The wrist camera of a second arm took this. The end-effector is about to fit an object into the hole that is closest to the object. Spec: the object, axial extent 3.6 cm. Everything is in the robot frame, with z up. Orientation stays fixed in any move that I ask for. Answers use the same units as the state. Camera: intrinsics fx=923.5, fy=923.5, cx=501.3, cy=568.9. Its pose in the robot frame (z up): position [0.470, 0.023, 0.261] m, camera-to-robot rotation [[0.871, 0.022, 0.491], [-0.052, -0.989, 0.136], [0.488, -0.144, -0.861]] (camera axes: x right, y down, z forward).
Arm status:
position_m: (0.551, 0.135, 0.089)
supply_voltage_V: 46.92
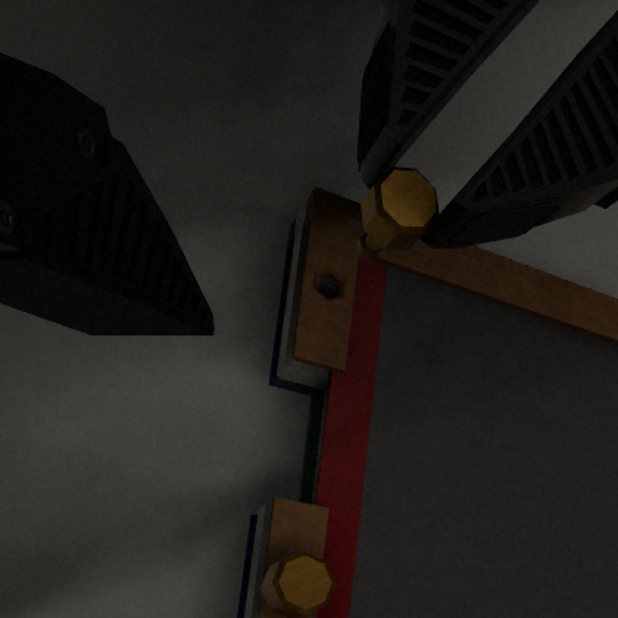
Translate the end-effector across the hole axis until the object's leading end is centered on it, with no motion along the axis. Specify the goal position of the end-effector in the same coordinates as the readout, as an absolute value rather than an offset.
(0.549, 0.136, 0.089)
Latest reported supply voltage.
46.92 V
